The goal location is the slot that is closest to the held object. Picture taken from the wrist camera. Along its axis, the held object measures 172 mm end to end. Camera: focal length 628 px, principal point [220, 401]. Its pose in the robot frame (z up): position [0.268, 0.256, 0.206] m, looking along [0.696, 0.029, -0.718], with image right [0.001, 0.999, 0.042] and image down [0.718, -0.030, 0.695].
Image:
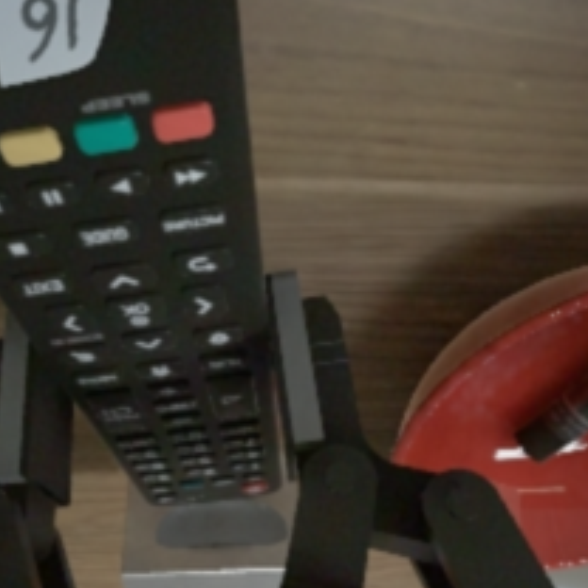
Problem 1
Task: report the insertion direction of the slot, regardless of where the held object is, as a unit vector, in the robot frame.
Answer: [1.00, 0.00, 0.00]
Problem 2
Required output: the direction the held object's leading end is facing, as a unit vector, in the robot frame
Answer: [0.95, 0.14, -0.27]
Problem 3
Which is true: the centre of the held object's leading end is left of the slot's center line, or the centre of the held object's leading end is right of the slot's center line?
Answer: left
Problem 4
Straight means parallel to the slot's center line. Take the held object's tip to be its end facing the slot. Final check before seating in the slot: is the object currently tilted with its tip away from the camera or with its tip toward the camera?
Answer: It is tilted with its tip 16° away from the camera.
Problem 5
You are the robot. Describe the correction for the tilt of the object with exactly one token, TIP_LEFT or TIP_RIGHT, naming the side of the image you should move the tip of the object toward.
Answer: TIP_LEFT
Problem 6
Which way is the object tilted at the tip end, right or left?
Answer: Right
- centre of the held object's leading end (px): [215, 485]
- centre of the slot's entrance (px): [221, 523]
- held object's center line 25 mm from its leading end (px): [204, 453]
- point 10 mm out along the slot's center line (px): [221, 506]
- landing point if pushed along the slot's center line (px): [215, 523]
